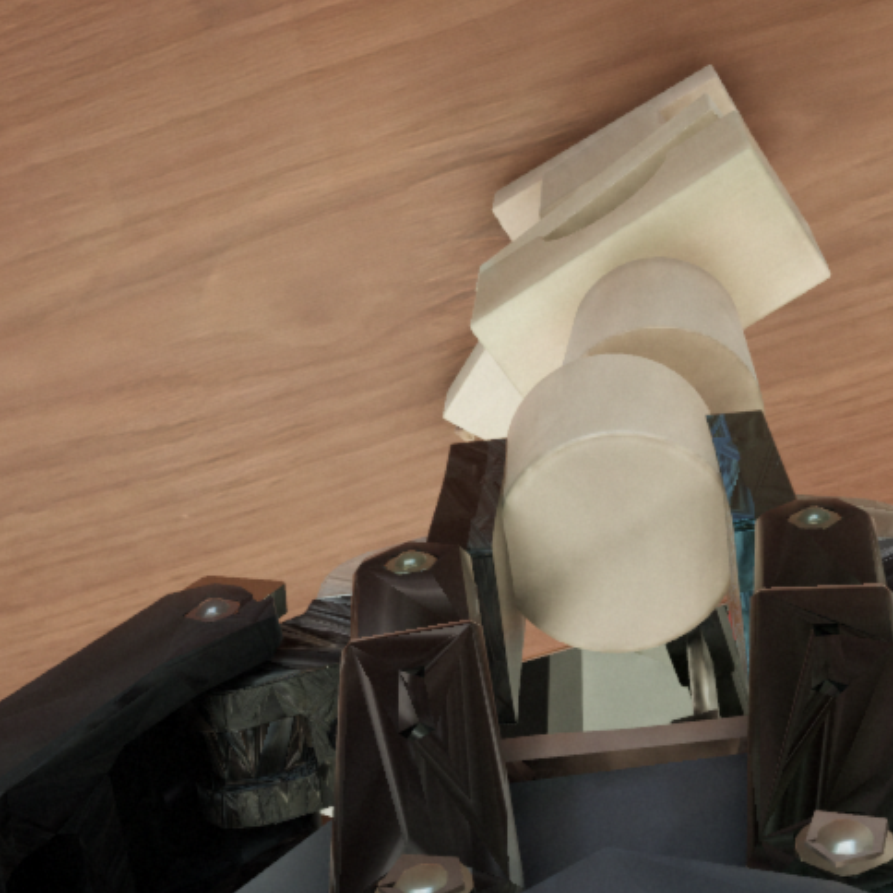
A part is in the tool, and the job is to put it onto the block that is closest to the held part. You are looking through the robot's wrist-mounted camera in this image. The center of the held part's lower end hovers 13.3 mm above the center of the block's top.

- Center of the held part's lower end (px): [611, 452]
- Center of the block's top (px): [657, 426]
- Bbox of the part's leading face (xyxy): [505, 352, 716, 548]
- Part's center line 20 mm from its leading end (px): [615, 512]
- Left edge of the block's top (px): [549, 436]
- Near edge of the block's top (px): [649, 326]
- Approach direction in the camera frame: [-0.01, -0.43, 0.90]
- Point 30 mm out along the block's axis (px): [670, 533]
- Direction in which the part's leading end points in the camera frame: [-0.02, -0.33, 0.94]
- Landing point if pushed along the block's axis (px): [609, 410]
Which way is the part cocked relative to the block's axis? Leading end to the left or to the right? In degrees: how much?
1° left
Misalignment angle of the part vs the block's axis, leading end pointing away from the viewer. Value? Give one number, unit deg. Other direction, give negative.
6
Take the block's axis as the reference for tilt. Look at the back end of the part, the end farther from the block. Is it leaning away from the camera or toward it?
Toward it
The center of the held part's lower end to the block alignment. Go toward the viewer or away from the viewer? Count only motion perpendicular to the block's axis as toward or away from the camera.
Away
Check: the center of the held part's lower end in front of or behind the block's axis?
In front
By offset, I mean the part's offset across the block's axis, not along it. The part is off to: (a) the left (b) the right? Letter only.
a
